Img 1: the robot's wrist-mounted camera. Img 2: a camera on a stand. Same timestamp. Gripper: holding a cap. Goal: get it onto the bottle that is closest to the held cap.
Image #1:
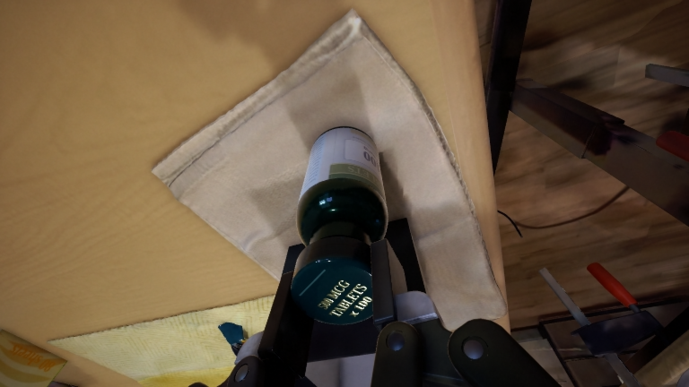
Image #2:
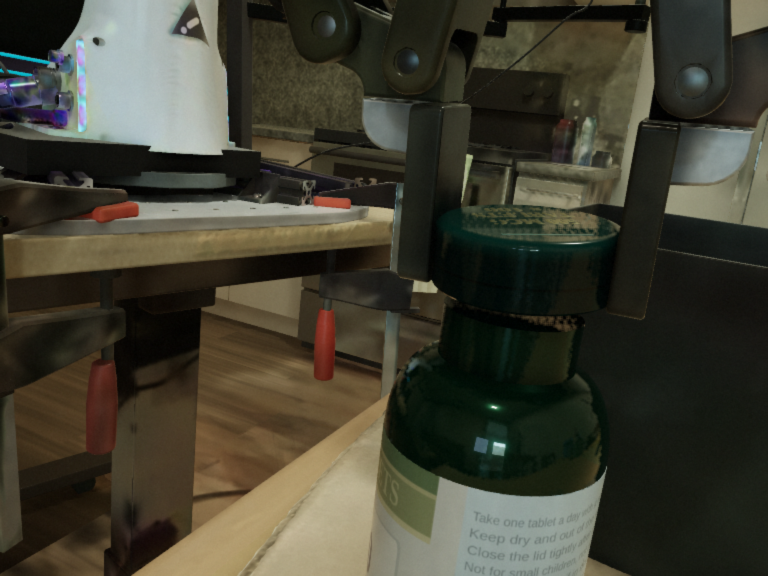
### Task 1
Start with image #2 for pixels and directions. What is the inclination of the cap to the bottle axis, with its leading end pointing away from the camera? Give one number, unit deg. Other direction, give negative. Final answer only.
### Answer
5
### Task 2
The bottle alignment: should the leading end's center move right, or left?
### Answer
left
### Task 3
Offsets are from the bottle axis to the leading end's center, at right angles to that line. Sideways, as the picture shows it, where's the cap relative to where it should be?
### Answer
Too far right
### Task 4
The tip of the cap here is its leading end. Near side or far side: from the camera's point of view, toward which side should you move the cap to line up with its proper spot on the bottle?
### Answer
Near side
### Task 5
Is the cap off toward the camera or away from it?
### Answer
away
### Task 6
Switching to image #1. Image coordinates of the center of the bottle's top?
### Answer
(340, 258)
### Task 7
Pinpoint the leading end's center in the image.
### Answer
(339, 270)
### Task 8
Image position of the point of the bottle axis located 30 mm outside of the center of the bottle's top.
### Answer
(337, 321)
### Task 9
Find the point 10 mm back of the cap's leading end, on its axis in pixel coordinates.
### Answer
(338, 288)
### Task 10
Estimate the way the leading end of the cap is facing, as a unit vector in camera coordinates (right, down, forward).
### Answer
[0.02, -0.49, 0.87]
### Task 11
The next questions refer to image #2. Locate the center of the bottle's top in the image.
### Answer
(513, 309)
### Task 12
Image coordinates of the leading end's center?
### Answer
(522, 284)
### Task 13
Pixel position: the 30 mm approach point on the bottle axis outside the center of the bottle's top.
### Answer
(536, 171)
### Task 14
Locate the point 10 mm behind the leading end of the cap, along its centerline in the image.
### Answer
(527, 240)
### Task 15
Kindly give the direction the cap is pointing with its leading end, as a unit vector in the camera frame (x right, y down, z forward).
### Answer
[-0.02, 0.95, 0.32]
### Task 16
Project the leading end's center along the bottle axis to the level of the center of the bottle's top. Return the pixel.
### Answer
(518, 308)
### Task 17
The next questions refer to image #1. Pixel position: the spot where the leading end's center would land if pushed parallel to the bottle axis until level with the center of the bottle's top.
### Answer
(340, 260)
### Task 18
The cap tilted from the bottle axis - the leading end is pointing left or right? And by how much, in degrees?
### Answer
0°
